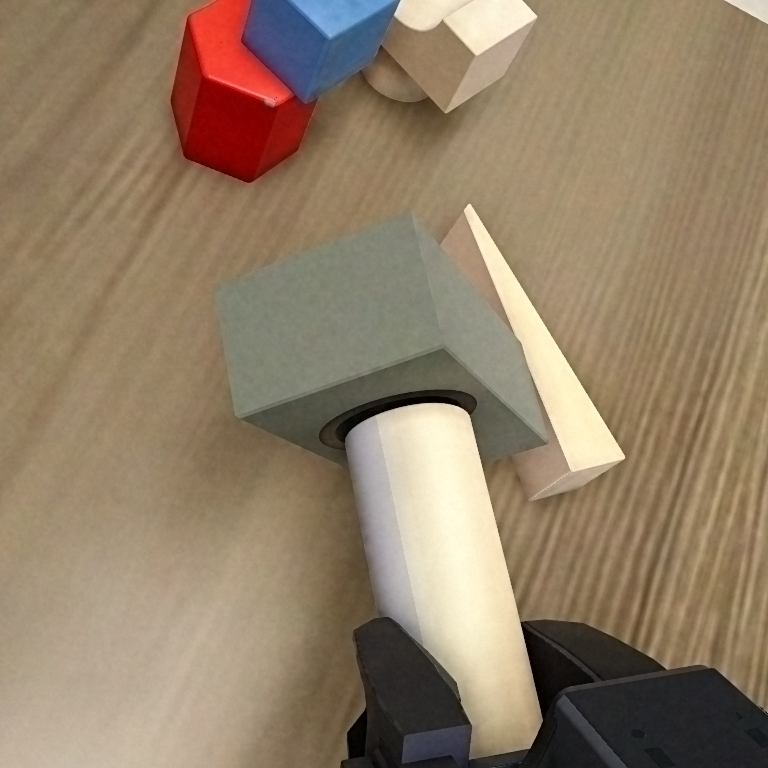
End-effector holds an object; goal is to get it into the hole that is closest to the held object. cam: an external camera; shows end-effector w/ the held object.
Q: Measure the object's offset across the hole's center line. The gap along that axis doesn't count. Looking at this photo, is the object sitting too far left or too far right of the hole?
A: It's sitting too far right.
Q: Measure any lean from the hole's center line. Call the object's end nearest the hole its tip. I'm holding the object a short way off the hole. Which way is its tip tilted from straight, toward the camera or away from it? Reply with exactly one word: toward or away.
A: away
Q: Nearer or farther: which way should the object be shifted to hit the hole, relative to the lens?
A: Farther
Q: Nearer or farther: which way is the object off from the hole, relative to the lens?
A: Nearer
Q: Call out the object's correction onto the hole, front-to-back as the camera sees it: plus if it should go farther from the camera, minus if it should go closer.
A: +3 mm
